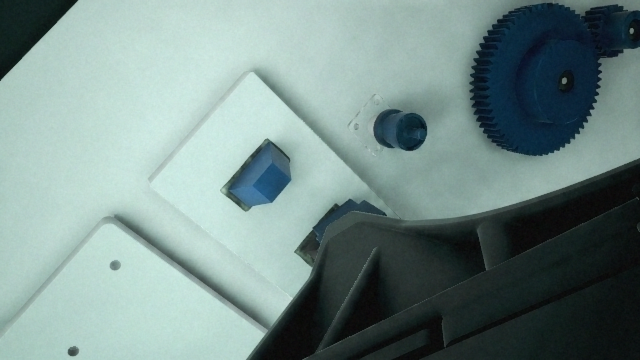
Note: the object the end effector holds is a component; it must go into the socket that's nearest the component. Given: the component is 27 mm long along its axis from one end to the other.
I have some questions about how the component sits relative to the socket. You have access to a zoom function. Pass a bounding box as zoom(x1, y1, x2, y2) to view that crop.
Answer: zoom(270, 150, 400, 280)
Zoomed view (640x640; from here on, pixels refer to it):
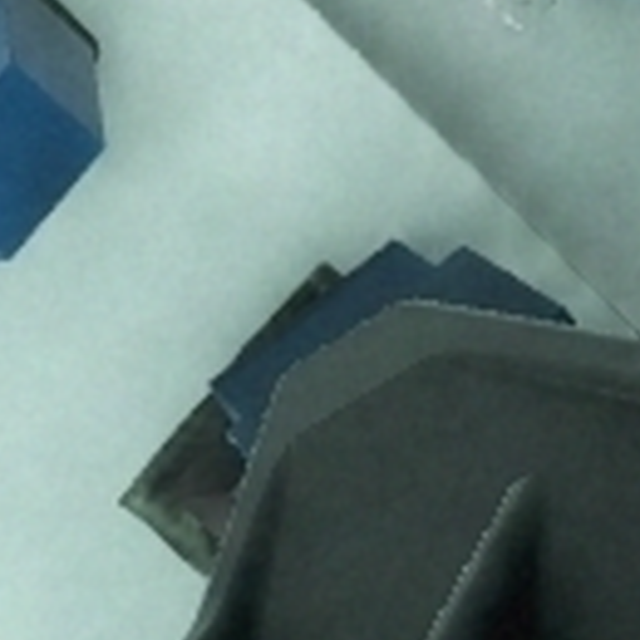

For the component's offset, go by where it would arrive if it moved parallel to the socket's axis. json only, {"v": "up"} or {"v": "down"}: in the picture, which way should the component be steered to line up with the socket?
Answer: {"v": "down"}

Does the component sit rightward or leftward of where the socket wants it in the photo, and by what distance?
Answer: Rightward, 2.0 mm

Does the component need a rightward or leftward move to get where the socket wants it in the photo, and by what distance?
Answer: Leftward, 2.0 mm
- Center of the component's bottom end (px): (331, 355)
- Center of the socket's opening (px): (290, 437)
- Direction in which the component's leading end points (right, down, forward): [-0.33, -0.22, 0.92]
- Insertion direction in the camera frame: [-0.39, -0.19, 0.90]
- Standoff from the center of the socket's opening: 3.0 mm
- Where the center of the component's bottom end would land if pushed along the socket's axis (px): (314, 344)
